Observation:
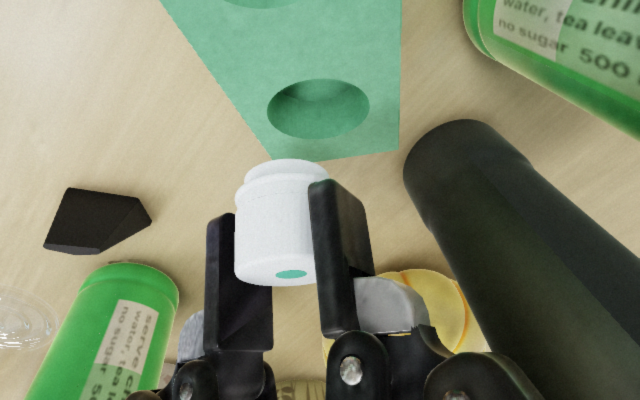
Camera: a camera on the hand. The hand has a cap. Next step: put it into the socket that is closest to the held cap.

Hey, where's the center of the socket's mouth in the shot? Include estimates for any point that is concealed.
(318, 112)

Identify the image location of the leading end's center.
(287, 181)

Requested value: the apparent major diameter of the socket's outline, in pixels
103 px

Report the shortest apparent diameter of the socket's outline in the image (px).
60 px

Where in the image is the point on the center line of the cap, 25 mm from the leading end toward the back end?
(290, 261)

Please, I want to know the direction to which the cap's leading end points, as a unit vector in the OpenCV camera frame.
[-0.08, -0.90, 0.44]

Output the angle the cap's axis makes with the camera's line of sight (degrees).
61°

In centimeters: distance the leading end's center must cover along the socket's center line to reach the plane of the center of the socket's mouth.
2.42 cm

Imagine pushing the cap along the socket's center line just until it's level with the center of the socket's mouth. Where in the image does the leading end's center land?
(284, 113)

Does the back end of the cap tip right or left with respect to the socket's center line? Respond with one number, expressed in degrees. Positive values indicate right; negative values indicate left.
1

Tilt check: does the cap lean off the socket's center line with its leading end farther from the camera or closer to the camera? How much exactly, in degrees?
farther, 5°
